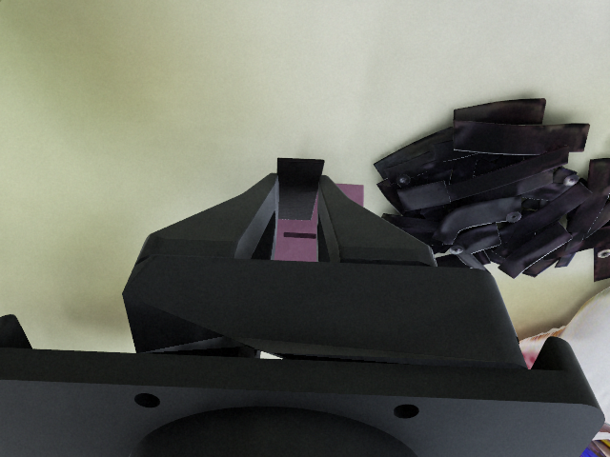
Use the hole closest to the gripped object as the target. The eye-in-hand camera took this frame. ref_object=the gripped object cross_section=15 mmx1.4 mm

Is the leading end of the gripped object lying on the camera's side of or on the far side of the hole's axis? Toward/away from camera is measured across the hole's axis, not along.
camera's side
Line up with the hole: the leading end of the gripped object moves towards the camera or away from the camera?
away
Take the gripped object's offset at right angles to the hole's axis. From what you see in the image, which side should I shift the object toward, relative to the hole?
The right
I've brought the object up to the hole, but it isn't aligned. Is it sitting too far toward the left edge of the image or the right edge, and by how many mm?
The left edge, 3.6 mm
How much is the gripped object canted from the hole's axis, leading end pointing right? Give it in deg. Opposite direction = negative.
-0.9
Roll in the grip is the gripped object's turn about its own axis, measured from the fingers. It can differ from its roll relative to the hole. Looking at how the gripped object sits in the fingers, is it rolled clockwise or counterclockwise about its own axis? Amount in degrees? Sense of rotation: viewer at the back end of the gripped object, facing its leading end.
1.3° counterclockwise
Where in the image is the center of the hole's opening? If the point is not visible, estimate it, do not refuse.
(299, 235)
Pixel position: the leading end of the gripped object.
(293, 218)
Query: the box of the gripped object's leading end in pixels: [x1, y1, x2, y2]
[275, 216, 311, 220]
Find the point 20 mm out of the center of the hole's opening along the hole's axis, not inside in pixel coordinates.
(301, 222)
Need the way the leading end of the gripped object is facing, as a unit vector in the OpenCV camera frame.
[-0.06, 0.30, 0.95]
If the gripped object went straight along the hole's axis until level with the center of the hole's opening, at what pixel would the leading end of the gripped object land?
(292, 238)
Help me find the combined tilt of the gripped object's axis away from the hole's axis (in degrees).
0.9
